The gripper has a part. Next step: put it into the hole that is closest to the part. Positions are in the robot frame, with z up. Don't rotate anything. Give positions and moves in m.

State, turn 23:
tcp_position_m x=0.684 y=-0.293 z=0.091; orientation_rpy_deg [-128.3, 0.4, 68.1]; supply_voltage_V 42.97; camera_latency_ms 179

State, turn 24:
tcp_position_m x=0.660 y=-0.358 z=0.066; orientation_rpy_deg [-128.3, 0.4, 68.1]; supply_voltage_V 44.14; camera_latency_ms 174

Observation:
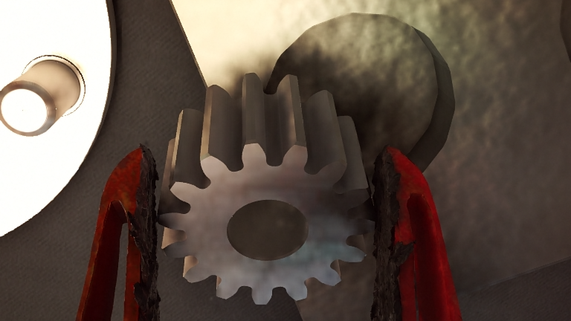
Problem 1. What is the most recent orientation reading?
[-128.3, 0.4, 68.1]

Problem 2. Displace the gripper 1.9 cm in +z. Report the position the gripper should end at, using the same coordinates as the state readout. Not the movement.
x=0.660 y=-0.358 z=0.085
